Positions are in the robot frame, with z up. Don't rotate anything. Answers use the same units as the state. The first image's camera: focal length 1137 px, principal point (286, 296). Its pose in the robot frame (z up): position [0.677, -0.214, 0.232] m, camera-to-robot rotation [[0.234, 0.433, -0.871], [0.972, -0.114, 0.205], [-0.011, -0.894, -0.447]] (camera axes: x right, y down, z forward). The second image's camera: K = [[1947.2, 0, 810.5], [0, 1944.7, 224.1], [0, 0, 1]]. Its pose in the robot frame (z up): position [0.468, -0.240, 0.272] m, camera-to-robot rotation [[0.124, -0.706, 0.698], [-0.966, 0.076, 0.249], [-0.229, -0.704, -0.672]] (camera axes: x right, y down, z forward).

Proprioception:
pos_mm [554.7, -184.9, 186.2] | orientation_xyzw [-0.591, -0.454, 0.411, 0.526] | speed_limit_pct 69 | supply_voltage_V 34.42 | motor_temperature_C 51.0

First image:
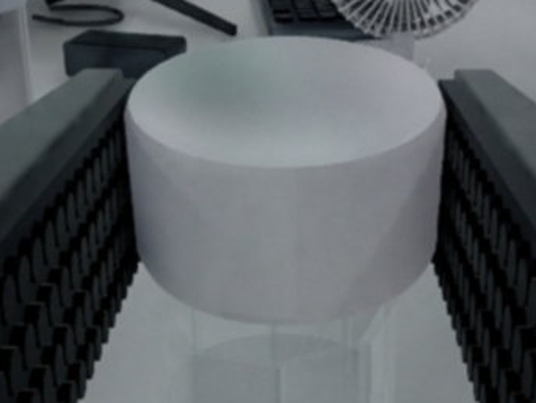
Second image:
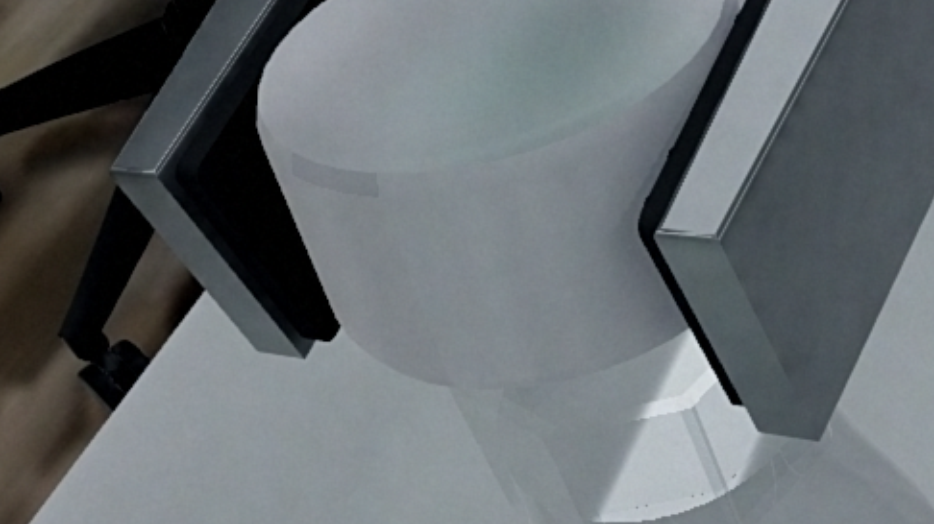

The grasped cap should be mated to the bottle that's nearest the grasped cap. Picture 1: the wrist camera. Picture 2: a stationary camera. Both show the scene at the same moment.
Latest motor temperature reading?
51.0 C
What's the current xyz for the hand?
[554.7, -184.9, 186.2]
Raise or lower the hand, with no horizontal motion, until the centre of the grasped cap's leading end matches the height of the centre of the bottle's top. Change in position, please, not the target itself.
[0.0, 0.0, -6.4]
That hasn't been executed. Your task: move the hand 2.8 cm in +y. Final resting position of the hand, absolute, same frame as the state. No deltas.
[554.7, -156.9, 186.2]
